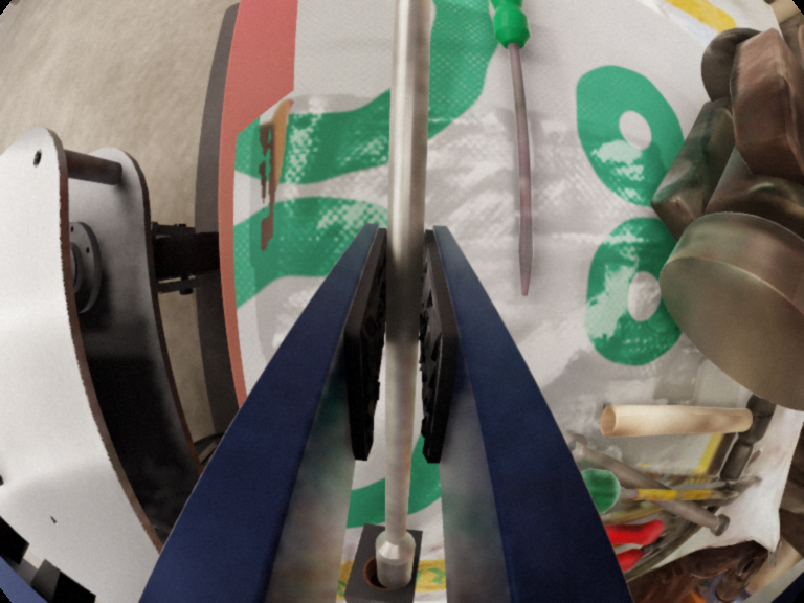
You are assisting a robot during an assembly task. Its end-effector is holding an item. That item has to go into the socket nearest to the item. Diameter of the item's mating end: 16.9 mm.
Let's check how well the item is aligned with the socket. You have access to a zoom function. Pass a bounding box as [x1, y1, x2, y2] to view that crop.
[320, 483, 440, 603]
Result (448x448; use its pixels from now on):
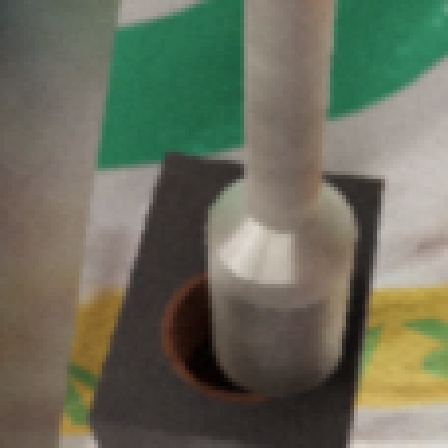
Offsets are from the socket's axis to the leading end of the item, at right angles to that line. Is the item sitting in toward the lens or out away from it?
in
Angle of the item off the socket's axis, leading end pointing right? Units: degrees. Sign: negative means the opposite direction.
-1
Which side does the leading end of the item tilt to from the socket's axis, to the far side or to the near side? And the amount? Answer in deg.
1° to the far side
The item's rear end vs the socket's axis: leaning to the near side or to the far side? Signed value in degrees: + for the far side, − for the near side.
-1
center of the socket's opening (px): [245, 330]
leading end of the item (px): [277, 345]
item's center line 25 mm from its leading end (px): [280, 270]
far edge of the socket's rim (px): [243, 270]
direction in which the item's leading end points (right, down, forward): [-0.03, 0.93, 0.36]
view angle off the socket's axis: 25°
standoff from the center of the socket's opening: 1.3 mm
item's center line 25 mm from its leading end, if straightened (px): [275, 267]
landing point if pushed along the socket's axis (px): [277, 349]
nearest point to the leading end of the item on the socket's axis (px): [245, 327]
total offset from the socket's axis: 5.2 mm
